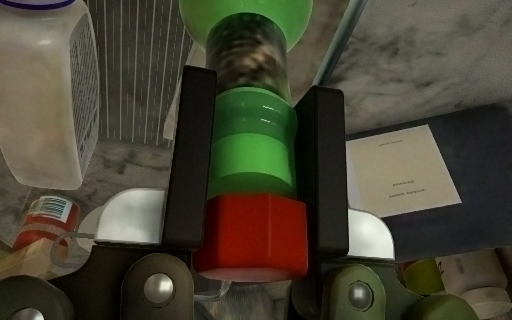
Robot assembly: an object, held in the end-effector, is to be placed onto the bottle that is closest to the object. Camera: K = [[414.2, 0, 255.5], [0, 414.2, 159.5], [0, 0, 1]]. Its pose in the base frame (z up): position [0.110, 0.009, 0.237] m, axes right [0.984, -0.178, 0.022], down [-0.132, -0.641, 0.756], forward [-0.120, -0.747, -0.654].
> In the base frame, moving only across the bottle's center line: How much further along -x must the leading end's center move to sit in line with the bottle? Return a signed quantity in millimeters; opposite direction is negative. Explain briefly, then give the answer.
Move right ≈ -0.7 mm, along [0.98, -0.18, 0.00]
Move farther from the camera ≈ 2.6 mm, along [-0.18, -0.98, 0.00]
x: -0.7 × 0.98 + 2.6 × -0.18 = -1.2 mm
=> 1.2
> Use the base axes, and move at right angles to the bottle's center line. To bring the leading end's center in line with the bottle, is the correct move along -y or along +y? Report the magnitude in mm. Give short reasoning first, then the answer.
Move right ≈ -0.7 mm, along [0.98, -0.18, 0.00]
Move farther from the camera ≈ 2.6 mm, along [-0.18, -0.98, 0.00]
y: -0.7 × -0.18 + 2.6 × -0.98 = -2.4 mm
=> 2.4 mm -y
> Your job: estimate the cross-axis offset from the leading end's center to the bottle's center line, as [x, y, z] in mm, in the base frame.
[-1.2, -2.4, 0.0]
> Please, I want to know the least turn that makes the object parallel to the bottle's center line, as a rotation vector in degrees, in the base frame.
[-17, 5, 0]
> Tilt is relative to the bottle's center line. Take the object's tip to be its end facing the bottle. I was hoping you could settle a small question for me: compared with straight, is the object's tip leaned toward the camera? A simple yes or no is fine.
Yes
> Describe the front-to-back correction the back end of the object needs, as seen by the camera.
Leaning toward the camera
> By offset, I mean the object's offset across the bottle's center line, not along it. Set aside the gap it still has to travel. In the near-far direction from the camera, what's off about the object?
It's too near the camera.
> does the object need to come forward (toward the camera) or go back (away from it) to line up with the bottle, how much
back, 2.6 mm
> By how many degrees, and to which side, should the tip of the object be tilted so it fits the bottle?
2° to the left
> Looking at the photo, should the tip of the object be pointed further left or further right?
It should be pointed further left.
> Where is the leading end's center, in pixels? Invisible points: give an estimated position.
x=252, y=210
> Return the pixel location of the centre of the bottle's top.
x=248, y=202
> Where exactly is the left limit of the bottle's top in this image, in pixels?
x=199, y=203
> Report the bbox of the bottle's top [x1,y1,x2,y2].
[200, 171, 297, 228]
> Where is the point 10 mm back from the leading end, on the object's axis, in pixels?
x=251, y=258
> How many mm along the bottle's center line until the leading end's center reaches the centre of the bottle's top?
4.0 mm
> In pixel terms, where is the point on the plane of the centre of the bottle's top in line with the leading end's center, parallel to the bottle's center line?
x=252, y=195
